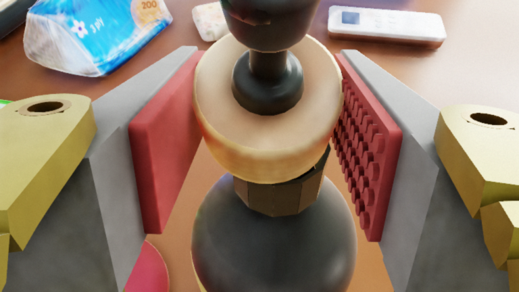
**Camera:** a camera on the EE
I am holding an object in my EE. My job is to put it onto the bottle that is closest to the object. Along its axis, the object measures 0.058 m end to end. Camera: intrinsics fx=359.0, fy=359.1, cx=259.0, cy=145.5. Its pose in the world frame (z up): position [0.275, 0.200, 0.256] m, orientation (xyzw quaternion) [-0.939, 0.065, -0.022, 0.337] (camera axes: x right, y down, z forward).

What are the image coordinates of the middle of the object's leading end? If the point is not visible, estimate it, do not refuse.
[266, 124]
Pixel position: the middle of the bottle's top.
[279, 143]
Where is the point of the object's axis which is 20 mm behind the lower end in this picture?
[267, 88]
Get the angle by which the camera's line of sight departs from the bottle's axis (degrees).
40.0
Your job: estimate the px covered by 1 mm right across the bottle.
3.2
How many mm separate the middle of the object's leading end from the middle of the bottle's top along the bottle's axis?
8.4 mm
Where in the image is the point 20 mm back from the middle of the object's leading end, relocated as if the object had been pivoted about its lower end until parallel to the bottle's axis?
[267, 70]
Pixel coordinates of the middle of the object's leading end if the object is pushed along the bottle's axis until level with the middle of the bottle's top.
[266, 142]
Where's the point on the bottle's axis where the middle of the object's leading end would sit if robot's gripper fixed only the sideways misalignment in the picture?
[280, 125]
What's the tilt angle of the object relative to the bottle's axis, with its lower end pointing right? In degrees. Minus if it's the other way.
-0.5
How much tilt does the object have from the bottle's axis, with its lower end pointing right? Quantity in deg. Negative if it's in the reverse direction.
-0.5
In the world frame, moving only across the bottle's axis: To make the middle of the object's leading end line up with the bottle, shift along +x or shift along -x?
+x
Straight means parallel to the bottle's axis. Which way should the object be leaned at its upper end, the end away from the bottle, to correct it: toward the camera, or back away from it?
Back away from it
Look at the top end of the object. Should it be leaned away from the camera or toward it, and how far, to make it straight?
Away from the camera, 16.4 degrees
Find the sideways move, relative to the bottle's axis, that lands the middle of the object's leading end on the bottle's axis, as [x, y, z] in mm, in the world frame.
[4.0, -0.7, 0.0]
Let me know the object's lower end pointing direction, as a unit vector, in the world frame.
[0.05, 0.28, -0.96]
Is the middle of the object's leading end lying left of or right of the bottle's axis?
left
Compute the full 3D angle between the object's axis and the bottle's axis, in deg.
16.4
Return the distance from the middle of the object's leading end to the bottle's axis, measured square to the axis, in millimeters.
4.0
